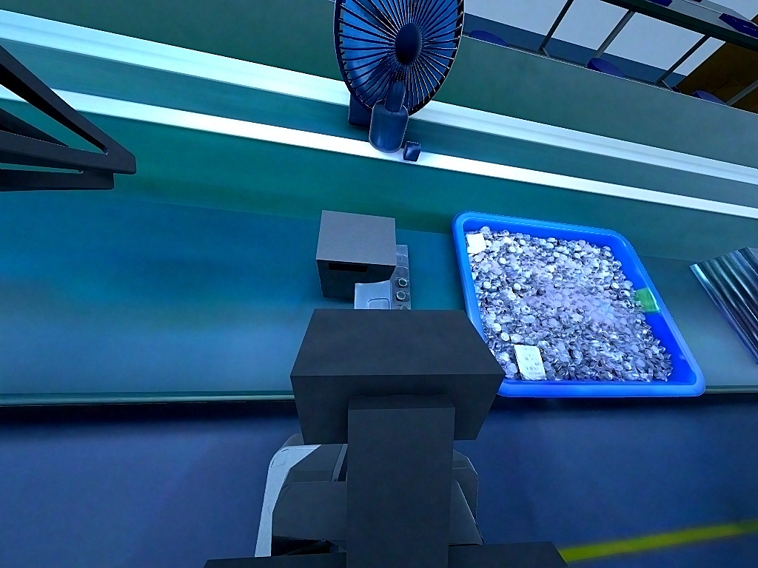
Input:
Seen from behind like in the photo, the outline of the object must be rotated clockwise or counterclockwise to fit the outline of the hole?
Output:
clockwise
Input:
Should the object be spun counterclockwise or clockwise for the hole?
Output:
Clockwise
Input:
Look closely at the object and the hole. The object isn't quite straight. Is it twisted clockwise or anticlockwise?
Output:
anticlockwise
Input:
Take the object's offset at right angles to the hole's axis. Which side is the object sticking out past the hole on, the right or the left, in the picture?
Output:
right
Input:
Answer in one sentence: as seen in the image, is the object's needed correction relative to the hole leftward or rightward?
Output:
Its needed correction is leftward.
